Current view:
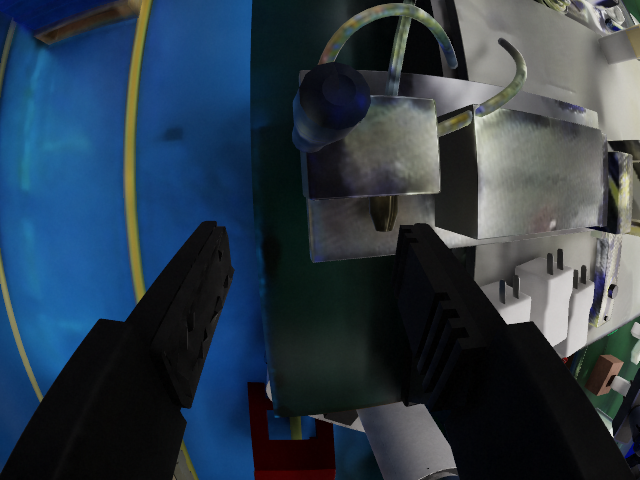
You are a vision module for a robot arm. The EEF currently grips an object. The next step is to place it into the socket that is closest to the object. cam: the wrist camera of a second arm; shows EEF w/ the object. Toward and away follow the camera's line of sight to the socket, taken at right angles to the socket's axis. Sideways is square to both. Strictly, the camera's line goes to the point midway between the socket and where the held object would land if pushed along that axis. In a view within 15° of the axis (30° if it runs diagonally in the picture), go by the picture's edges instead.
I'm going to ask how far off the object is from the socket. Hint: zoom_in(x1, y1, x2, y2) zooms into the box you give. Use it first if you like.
zoom_in(540, 320, 640, 420)
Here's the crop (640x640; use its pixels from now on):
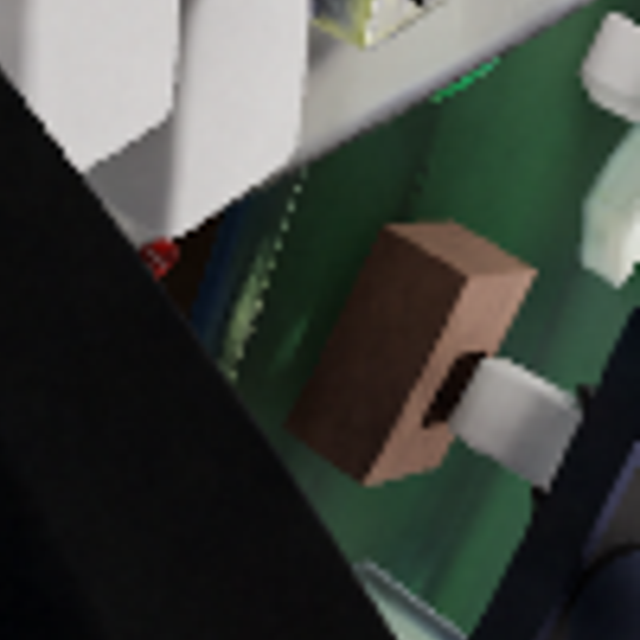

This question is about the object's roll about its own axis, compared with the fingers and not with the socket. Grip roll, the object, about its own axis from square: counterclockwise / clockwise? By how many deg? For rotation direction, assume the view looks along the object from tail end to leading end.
Hard to tell from this view: probably between 29.0° clockwise and 0.0°. A closer look or another angle would help.

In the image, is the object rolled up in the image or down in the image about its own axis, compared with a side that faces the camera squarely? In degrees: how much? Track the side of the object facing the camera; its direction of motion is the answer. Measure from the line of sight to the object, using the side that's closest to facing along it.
Hard to tell from this view: probably between 10.0° up and 19.0° down. I'd look again from closer, or from another side.

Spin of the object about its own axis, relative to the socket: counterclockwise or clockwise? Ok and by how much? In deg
Hard to tell from this view: probably between 32.0° clockwise and 3.0° clockwise. I'd look again from closer, or from another side.

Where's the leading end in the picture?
[476, 394]

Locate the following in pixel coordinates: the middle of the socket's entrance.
[454, 389]

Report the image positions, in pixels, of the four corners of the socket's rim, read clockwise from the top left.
[454, 355], [490, 349], [453, 421], [416, 430]

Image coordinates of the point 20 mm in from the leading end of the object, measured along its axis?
[511, 414]

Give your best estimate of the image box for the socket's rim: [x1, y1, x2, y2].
[416, 349, 490, 430]

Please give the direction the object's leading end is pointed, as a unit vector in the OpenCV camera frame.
[-0.18, -0.15, 0.97]

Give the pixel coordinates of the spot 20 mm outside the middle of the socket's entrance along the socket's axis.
[487, 411]

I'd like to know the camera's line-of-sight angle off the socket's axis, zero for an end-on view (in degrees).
71.1

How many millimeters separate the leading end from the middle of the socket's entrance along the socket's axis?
Unclear at this size: roughly 0 to 47 mm. A closer look would settle it.

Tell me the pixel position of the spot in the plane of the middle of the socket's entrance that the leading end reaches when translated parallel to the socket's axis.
[460, 384]

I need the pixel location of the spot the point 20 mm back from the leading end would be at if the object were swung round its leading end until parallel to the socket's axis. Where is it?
[509, 416]
